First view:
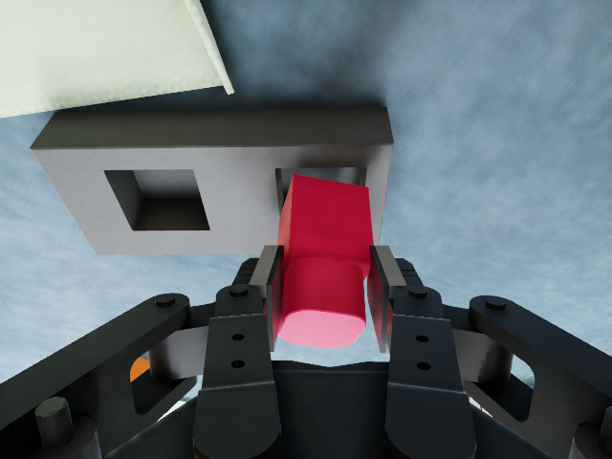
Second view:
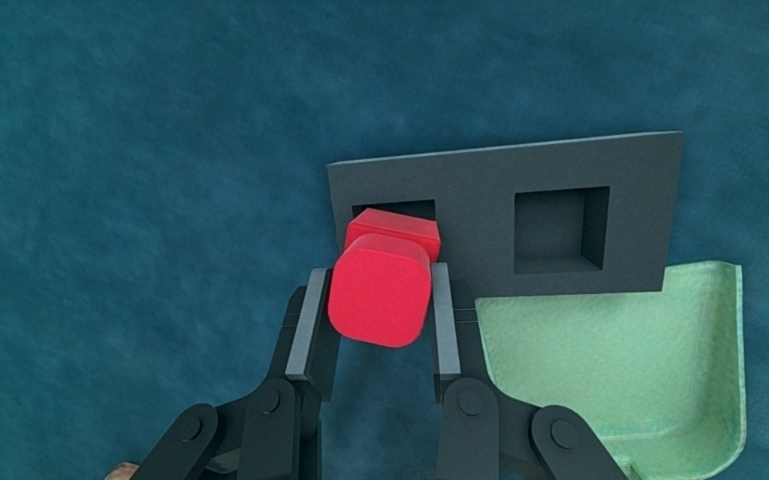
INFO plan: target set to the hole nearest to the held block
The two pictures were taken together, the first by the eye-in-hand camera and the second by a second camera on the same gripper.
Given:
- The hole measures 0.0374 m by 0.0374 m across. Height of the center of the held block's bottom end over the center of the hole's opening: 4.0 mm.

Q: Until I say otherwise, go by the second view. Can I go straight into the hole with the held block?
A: Not yet. Tilt the held block's back end 4 degrees further from the camera, pivoting on its leading end. Turn it 15 degrees anticlockwise, as seen from its back end. Then push it straight in.
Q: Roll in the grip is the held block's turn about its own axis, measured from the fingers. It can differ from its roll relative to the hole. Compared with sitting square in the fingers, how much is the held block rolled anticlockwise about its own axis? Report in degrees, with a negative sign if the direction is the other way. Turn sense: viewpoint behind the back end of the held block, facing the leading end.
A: -15
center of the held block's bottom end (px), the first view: [321, 205]
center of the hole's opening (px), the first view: [320, 201]
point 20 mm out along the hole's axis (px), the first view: [321, 235]
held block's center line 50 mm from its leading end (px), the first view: [321, 310]
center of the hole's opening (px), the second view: [396, 242]
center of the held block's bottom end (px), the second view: [394, 248]
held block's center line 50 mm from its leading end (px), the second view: [381, 289]
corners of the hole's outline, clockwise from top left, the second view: [351, 205], [434, 199], [439, 278], [361, 281]
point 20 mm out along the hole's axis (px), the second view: [392, 257]
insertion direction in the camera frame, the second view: [0.12, -0.29, 0.95]
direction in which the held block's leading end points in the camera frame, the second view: [0.11, -0.23, 0.97]
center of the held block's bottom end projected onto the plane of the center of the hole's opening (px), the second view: [395, 245]
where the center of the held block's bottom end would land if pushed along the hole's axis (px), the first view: [321, 198]
